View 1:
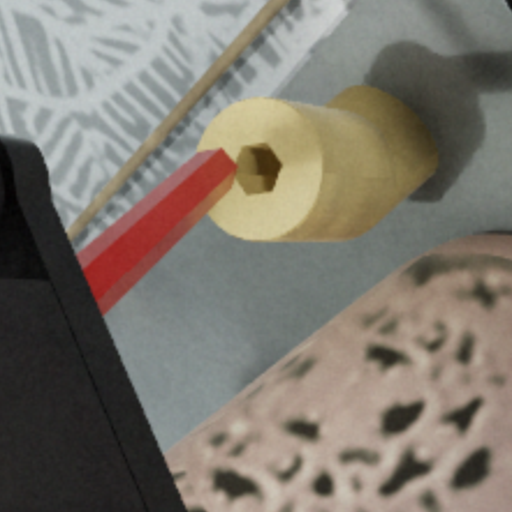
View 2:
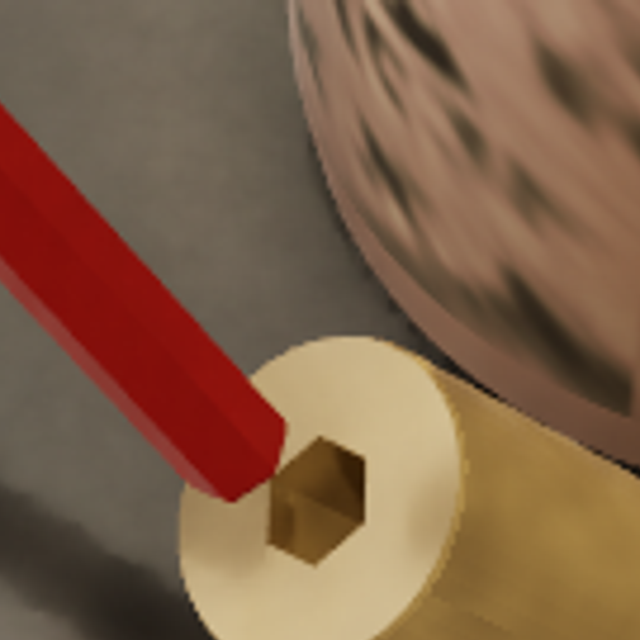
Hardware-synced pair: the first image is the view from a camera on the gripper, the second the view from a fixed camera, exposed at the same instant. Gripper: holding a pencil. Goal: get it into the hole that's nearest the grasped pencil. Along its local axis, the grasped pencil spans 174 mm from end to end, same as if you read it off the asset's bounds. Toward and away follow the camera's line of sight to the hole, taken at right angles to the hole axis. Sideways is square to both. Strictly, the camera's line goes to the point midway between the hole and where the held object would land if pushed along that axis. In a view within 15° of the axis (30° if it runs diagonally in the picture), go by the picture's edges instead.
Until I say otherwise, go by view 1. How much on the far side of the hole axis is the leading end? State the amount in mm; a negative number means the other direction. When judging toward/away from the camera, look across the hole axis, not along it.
1.8
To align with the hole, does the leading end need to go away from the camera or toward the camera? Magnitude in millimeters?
toward, 1.8 mm
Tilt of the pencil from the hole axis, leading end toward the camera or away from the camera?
away
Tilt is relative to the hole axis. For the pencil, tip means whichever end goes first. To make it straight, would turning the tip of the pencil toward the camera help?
Yes
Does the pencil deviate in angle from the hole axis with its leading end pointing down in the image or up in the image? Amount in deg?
up, 14°
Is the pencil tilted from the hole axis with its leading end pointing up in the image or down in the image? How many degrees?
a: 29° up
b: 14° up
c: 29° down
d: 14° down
b
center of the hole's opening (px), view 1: [256, 168]
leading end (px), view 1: [216, 169]
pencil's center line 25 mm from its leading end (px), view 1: [169, 211]
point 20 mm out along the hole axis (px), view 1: [194, 163]
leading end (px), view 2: [245, 462]
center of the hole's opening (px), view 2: [316, 501]
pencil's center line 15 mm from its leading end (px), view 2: [110, 313]
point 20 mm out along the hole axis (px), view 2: [128, 407]
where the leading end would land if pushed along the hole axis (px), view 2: [337, 508]
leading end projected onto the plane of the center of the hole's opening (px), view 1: [246, 171]
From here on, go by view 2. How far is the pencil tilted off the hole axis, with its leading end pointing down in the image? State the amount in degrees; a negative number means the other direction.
17
